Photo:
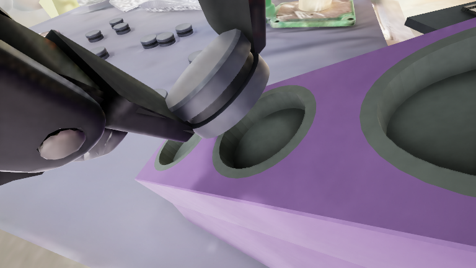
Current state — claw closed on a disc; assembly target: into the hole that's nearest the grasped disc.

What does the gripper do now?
Tilt the disc's rear end 6° right, pivoting on its leading end. Then push it straight in.
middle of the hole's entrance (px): x=257, y=126
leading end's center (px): x=231, y=100
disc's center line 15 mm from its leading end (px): x=199, y=69
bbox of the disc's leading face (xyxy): [199, 64, 271, 140]
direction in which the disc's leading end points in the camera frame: [0.66, 0.56, 0.50]
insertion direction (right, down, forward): [0.59, 0.64, 0.49]
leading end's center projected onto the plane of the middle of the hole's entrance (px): x=254, y=126
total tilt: 6°
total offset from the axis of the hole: 1.8 mm
